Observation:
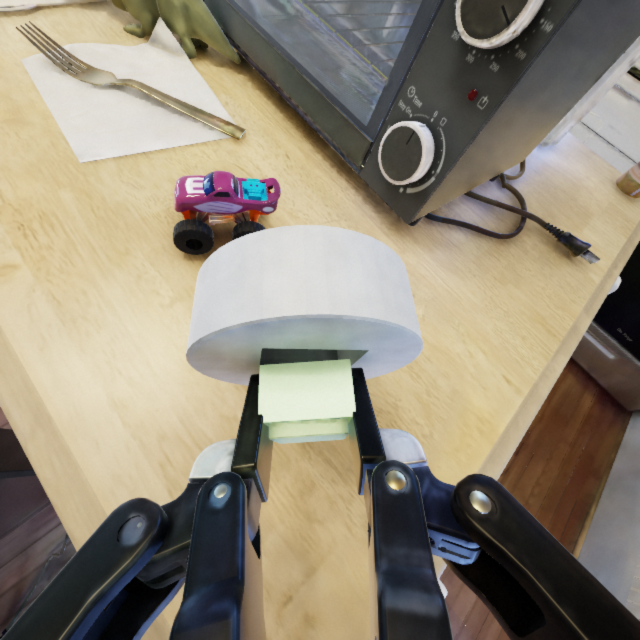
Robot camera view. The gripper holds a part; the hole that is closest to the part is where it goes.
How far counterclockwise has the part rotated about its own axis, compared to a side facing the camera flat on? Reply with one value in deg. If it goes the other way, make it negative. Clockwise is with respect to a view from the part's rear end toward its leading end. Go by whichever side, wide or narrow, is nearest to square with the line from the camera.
3
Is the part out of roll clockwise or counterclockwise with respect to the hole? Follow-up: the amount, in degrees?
14° counterclockwise
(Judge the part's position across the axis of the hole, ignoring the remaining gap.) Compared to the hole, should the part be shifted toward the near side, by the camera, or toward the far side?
Toward the near side, 3.1 mm.
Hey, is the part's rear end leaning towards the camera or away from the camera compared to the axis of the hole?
Towards
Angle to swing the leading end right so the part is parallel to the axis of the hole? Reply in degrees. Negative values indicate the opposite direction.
0
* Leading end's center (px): (307, 374)
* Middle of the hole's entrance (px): (307, 364)
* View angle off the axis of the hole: 74°
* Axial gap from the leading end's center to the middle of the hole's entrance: 3.0 mm
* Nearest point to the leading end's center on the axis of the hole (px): (308, 372)
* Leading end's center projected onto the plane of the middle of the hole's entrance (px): (307, 367)
